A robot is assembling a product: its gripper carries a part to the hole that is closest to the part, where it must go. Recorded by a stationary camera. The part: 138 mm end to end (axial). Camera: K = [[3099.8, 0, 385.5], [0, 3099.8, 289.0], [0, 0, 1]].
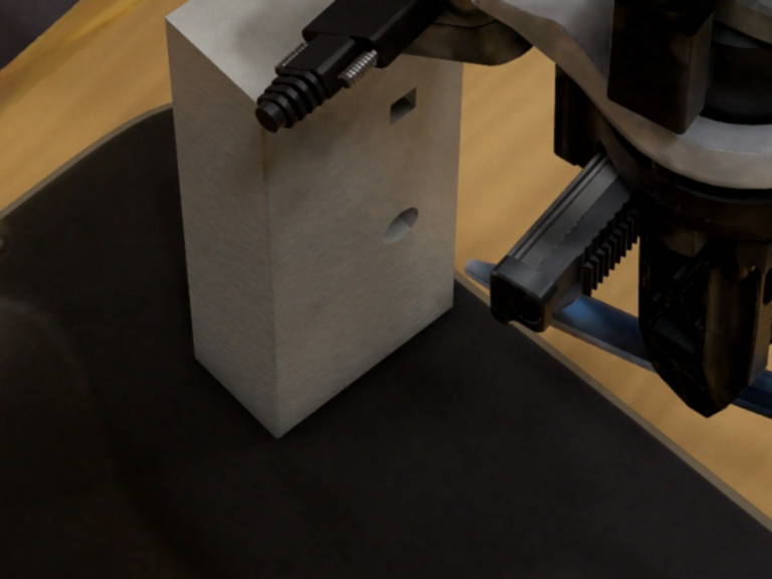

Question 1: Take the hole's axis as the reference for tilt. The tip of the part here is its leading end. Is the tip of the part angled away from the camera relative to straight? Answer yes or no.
yes
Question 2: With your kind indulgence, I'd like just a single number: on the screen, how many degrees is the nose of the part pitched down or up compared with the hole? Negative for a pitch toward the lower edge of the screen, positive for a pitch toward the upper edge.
-17°
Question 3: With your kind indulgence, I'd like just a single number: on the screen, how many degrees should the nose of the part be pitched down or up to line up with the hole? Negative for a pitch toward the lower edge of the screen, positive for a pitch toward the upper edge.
+17°
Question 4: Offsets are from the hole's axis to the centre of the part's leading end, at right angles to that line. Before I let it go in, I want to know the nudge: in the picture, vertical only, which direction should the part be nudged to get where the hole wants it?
Down
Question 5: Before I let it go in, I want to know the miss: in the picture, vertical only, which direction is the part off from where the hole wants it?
Up
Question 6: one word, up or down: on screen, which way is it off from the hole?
up
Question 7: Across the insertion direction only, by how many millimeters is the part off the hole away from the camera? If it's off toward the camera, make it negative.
-4.8 mm
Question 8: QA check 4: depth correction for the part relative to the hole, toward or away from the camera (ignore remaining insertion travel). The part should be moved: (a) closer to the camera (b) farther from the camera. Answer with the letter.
b
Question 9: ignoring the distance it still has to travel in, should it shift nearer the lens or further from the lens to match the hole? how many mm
further from the lens, 4.8 mm
